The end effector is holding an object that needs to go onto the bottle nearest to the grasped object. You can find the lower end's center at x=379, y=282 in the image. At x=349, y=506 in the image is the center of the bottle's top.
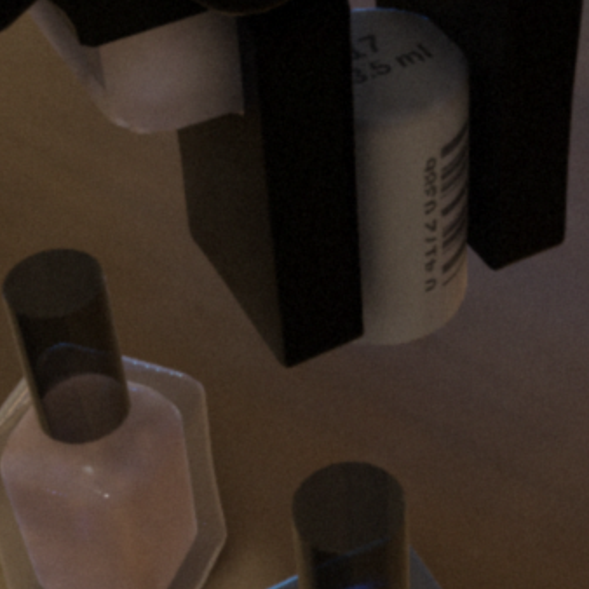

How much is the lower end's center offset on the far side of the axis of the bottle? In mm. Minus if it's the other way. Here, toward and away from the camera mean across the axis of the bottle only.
3

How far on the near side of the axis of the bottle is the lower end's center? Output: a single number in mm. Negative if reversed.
-3
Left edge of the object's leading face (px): x=293, y=287
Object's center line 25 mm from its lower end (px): x=374, y=82
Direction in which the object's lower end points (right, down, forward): [-0.01, 0.73, 0.68]
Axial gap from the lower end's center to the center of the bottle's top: 32 mm
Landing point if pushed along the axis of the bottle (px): x=387, y=484
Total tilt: 1°
